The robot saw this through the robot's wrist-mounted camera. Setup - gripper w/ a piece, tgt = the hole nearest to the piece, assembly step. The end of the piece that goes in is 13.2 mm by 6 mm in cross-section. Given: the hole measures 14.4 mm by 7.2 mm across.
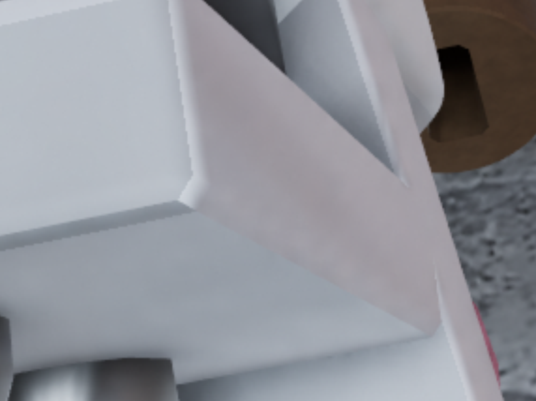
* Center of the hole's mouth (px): (449, 95)
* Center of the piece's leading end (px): (460, 336)
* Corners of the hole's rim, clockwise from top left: (406, 55), (467, 42), (490, 132), (432, 144)
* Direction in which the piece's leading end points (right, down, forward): [0.03, -0.50, 0.87]
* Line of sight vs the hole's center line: 41°
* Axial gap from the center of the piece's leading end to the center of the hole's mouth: 32 mm
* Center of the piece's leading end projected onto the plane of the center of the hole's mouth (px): (438, 140)
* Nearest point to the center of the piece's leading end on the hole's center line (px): (473, 289)
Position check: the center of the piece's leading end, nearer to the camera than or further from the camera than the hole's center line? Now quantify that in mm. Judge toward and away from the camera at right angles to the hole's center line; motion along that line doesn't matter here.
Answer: Further, 7 mm
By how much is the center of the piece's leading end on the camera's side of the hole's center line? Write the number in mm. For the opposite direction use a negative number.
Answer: -7
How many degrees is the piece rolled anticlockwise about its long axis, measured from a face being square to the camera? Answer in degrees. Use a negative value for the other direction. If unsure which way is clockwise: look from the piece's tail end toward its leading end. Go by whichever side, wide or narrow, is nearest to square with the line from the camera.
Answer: 16
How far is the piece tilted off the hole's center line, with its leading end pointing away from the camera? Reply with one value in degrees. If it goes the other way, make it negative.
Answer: 12
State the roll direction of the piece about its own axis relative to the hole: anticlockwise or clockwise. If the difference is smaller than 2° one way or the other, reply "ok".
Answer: Anticlockwise
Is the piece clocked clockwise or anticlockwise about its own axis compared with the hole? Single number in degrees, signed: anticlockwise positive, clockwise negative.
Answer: 5
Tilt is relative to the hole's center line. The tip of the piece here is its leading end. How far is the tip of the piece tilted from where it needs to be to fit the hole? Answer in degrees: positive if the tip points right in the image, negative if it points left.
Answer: +2°
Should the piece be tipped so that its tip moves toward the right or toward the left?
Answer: Its tip should move toward the left.
